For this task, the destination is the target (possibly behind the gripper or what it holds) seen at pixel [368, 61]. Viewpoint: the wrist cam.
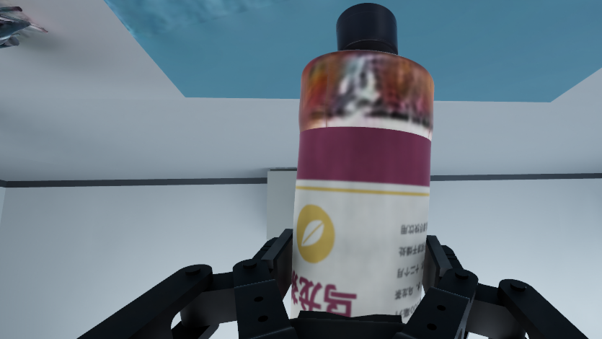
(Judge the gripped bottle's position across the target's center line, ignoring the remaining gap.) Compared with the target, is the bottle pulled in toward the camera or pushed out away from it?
Pulled in
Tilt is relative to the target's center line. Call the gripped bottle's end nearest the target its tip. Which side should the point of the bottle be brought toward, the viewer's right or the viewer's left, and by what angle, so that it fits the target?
The viewer's left, 5.8°
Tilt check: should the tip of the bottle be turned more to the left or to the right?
left
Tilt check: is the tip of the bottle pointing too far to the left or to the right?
right
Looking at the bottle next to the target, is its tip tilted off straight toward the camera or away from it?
Its tip is tilted off toward the camera.
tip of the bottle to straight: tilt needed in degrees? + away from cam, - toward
+12.1°
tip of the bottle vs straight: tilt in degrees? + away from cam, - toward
-12.1°
